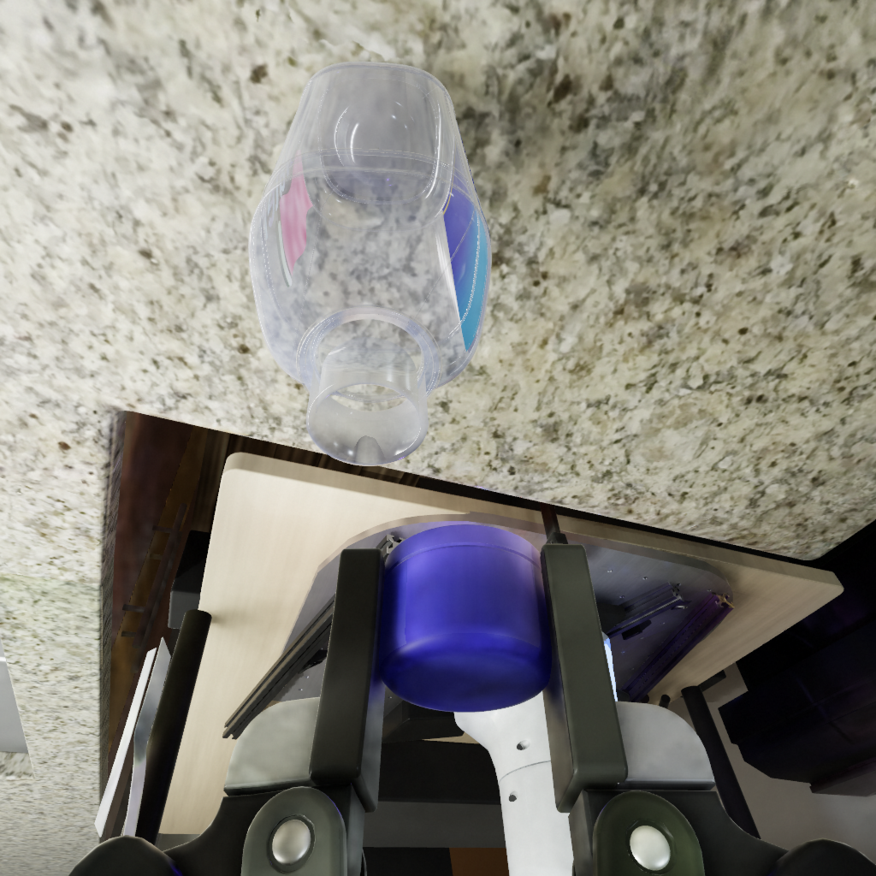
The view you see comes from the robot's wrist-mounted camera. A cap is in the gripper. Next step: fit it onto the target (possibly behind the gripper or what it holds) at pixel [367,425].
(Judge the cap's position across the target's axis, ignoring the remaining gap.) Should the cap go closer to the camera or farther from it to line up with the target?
Closer

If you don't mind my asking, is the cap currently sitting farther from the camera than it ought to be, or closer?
farther

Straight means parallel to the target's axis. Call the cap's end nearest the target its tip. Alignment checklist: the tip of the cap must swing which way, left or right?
left

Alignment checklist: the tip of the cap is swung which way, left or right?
right

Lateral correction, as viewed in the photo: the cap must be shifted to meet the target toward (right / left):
Left

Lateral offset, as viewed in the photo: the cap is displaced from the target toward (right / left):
Right

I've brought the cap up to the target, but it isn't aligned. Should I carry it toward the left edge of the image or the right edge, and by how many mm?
The left edge, 18.3 mm
